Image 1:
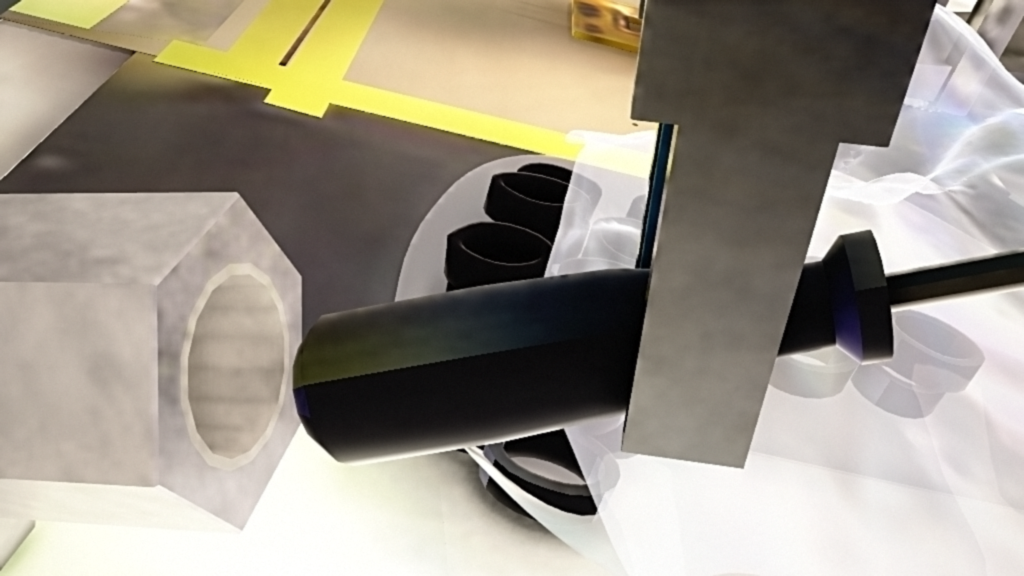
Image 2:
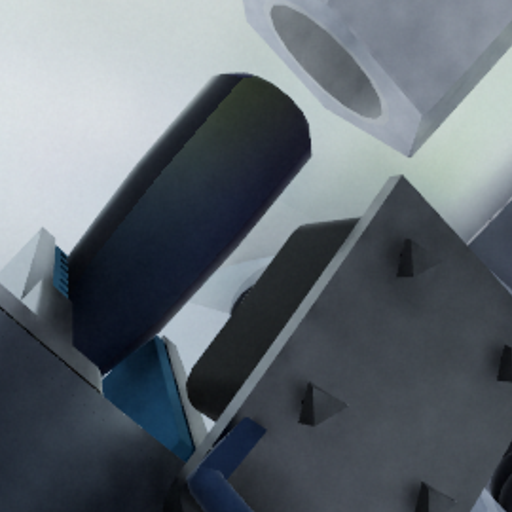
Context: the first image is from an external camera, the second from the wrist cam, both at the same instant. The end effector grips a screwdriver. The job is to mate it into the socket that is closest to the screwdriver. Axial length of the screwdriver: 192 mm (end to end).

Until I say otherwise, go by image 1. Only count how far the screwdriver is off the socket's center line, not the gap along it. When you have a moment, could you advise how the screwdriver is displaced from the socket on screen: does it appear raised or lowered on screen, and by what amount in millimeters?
Lowered, 4 mm
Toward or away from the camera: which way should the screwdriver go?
Toward the camera
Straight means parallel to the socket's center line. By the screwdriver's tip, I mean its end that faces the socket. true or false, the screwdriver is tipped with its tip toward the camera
false
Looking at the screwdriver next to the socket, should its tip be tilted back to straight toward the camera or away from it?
Its tip should be tilted back toward the camera.
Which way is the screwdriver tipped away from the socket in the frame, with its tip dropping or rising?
dropping
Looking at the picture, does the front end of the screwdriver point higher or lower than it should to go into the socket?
lower
